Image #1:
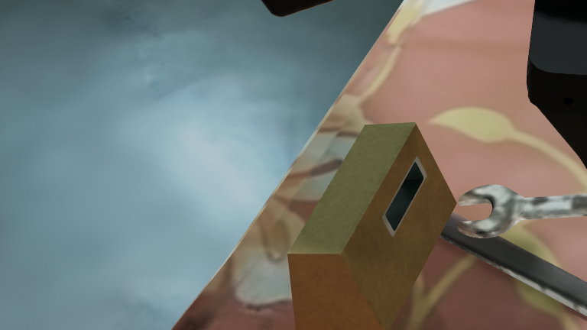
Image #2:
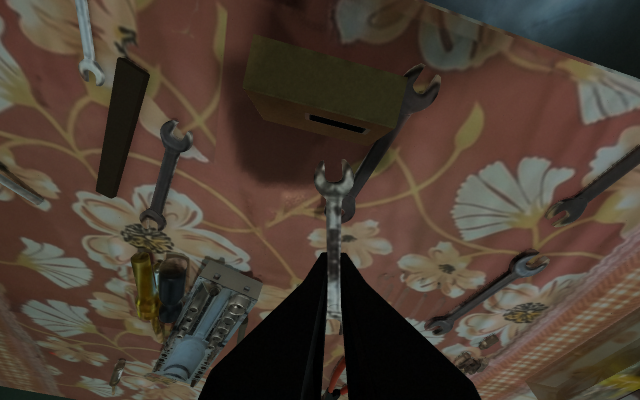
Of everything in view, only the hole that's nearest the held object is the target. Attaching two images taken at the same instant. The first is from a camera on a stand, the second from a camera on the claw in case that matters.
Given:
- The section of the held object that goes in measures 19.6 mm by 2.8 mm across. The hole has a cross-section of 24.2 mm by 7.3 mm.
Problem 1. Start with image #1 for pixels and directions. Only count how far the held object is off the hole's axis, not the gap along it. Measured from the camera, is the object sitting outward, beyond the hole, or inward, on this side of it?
Outward

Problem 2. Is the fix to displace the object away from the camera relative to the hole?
No

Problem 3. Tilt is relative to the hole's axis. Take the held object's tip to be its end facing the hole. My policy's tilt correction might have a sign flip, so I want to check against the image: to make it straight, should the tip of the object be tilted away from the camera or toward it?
The tip should be tilted away from the camera.

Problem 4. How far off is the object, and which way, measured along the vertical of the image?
6 mm toward the bottom

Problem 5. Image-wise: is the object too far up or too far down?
Too far down

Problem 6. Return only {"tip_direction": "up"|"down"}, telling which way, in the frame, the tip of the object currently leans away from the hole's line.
{"tip_direction": "down"}

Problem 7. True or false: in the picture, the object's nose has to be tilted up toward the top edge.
True

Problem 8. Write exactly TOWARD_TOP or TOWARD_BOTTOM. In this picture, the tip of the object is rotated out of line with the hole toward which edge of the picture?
TOWARD_BOTTOM
